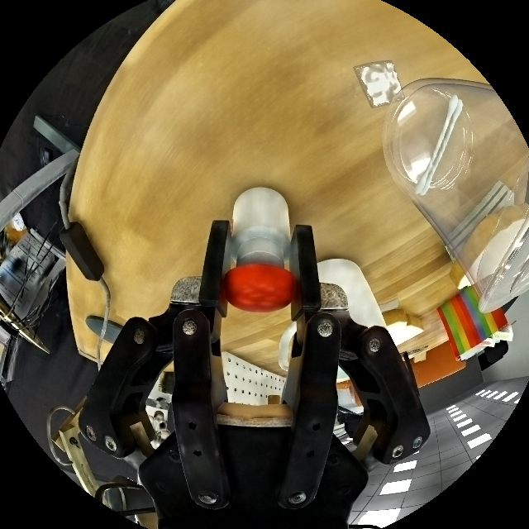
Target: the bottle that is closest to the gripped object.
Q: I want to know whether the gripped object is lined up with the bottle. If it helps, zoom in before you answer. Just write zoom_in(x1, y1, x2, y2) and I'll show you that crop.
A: zoom_in(210, 230, 310, 330)
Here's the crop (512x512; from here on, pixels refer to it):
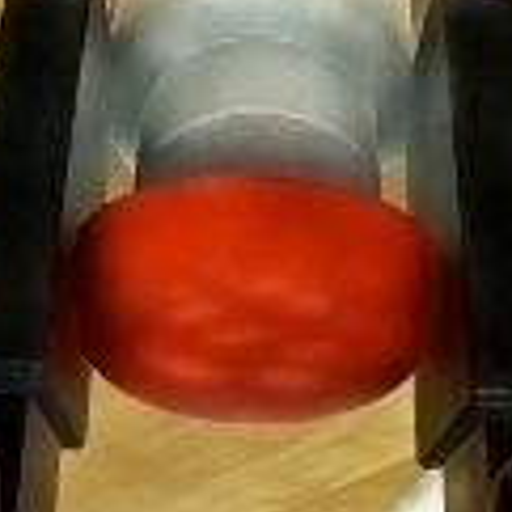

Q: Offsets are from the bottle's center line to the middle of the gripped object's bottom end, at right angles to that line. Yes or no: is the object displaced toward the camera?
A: Yes

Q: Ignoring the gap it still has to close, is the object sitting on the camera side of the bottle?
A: Yes

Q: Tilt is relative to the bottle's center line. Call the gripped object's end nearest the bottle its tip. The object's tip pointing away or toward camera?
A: toward

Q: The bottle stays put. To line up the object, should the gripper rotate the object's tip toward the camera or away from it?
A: Rotate the tip 13.7° away from the camera.

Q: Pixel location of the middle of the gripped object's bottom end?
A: [254, 262]

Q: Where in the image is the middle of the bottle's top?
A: [256, 205]

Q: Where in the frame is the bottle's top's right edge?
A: [382, 206]

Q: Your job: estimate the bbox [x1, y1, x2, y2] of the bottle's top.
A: [133, 114, 381, 280]

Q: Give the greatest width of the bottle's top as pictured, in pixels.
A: 248 px

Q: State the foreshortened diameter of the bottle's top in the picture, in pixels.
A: 165 px

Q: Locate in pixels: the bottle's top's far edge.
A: [255, 281]

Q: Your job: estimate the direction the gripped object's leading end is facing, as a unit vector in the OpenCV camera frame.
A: [0.02, -0.87, 0.49]

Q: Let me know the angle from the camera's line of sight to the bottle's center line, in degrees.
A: 48.3°

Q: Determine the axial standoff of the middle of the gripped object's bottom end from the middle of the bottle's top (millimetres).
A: 8.3 mm

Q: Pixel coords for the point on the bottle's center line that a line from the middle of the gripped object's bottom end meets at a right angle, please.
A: [256, 280]

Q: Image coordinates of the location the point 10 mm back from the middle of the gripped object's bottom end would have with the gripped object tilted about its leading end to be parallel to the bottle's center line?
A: [253, 366]

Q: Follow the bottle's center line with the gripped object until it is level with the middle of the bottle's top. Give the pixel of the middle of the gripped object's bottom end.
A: [255, 186]
